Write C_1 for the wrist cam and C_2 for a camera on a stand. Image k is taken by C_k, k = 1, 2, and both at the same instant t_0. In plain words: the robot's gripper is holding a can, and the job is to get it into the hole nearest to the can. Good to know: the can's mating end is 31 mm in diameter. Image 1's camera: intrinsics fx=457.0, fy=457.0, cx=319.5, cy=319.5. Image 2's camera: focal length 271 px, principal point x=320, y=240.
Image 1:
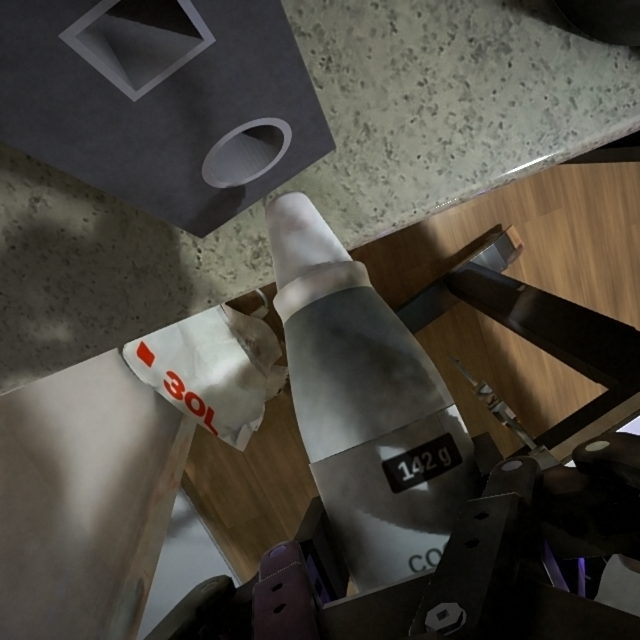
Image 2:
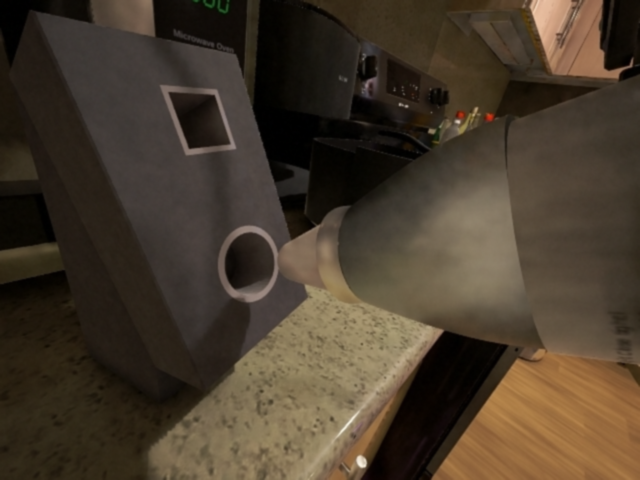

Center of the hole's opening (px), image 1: x=248, y=155
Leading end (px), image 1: x=284, y=201
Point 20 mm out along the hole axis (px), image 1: x=272, y=196
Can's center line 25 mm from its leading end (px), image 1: x=307, y=256
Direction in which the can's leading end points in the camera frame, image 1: [-0.37, -0.90, 0.25]
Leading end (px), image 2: x=289, y=261
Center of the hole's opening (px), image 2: x=251, y=263
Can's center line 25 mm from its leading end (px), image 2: x=326, y=257
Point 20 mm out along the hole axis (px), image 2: x=279, y=263
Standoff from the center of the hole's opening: 24.4 mm
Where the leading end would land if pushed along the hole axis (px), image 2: x=255, y=261
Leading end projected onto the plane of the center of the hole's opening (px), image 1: x=254, y=151
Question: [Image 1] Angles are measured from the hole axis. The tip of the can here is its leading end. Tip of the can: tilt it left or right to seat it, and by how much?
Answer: Left by 8°
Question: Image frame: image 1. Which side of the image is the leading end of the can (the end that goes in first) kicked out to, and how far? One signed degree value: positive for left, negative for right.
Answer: -8°
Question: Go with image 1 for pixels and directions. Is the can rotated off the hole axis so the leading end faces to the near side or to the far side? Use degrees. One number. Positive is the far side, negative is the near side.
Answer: +7
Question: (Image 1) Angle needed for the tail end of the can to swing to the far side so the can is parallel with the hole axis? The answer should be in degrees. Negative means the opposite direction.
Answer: +7
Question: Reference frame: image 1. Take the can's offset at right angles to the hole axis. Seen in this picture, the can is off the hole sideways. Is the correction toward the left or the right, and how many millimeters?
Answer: Toward the left, 2.9 mm
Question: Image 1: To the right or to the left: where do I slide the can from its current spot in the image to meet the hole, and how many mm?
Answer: To the left, 2.9 mm
